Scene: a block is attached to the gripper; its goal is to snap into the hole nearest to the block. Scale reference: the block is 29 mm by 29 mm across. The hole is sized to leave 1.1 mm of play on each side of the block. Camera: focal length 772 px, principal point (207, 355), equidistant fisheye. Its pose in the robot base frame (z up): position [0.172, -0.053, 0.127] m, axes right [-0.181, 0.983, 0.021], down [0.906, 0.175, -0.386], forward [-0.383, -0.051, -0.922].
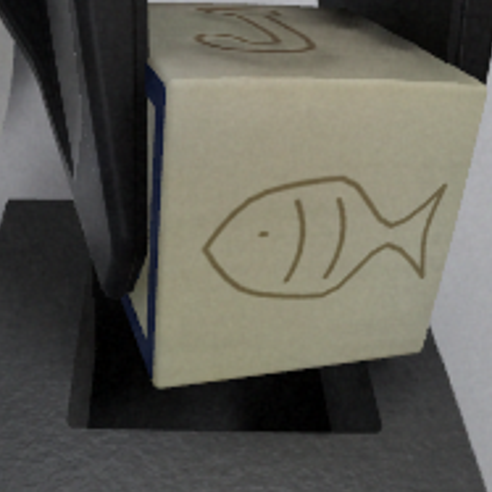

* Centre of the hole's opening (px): (220, 326)
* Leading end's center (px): (249, 292)
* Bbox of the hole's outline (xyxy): [65, 242, 384, 433]
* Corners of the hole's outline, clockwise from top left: (92, 242), (336, 250), (384, 433), (65, 427)
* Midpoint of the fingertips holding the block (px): (293, 262)
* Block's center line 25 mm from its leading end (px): (274, 75)
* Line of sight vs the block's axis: 58°
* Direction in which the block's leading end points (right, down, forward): [-0.07, 0.79, 0.60]
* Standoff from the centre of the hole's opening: 2.9 mm
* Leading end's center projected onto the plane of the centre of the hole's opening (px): (246, 312)
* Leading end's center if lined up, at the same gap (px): (222, 305)
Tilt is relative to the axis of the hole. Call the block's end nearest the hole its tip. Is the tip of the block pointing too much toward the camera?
Yes
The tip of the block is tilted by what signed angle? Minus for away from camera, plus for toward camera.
+5°
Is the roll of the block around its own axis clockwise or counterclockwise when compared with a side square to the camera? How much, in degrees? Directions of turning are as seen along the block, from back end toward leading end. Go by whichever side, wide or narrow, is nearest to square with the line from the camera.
Counterclockwise, 23°
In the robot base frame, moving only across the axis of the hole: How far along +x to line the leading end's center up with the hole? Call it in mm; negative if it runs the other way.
2.7
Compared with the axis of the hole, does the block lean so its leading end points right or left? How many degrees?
0°
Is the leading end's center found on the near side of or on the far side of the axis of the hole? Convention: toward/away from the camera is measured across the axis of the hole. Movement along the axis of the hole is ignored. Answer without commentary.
Far side
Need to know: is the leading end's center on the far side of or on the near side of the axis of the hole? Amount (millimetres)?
Far side, 2.8 mm
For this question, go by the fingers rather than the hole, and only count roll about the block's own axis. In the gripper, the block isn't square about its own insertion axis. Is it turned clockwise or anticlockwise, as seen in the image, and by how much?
anticlockwise, 2°
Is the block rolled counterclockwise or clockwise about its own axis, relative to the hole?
Counterclockwise
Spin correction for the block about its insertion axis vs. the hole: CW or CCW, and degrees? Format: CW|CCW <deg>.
CW 15
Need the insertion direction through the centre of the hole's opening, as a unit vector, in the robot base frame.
[0.42, 0.03, -0.91]
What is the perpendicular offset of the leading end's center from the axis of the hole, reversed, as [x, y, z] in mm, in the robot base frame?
[2.7, -2.5, 1.2]
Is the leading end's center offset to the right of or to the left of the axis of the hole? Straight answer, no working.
Right
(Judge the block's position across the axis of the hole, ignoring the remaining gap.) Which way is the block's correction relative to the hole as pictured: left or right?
Left
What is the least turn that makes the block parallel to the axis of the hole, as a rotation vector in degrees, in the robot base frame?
[0, 5, 0]
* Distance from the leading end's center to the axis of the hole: 3.9 mm
